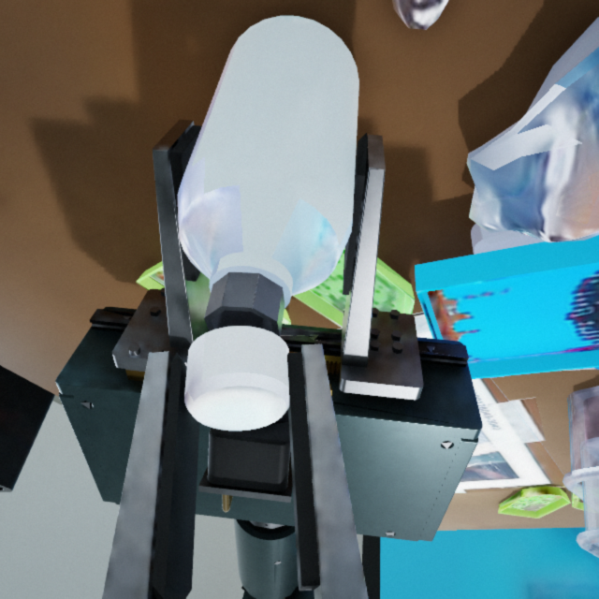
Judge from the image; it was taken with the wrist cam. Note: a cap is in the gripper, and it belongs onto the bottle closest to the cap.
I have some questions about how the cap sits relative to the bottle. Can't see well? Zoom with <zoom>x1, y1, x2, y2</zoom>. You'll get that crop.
<zoom>150, 290, 330, 470</zoom>
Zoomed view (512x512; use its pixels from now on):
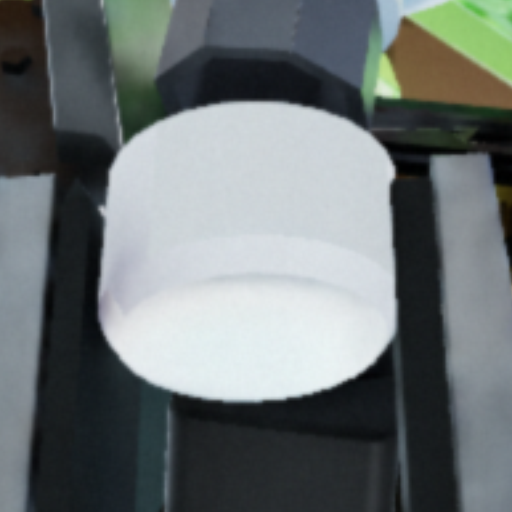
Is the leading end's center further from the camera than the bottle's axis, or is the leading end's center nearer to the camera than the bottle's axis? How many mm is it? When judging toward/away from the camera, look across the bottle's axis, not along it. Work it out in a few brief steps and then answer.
Leading end at [254, 187], bottle at [263, 108]
Gap along the axis ≈ 5.1 mm
Pushed straight on, it lands at [265, 131]
Its miss has a component of 22.0 px further from the camera
Scale that way ≈ 6.71 px/mm
Offset = 22.0 / 6.71 = 3.3 mm
=> 3.3 mm further
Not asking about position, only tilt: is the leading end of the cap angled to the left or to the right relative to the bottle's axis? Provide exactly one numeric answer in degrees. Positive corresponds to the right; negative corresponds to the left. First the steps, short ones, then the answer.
Leading end at [254, 187]
10 mm back along its center line: [253, 304]
If it were straight, that would be at [229, 307]
The difference has a component of 22.9 px to the right
At about 13.85 px/mm, that's 22.9 / 13.85 = 1.7 mm
Its tail end leans asin(1.7 / 10) = 10° that way, so its leading end points to the left
=> -10
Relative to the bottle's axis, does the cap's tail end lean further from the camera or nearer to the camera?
nearer
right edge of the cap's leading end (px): [393, 195]
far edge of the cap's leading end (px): [240, 261]
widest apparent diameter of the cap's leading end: 286 px
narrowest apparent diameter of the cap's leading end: 159 px
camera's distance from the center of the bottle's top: 10.5 cm
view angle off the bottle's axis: 58°
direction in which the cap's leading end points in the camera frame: [-0.08, -0.76, 0.64]
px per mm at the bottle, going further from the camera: 6.9
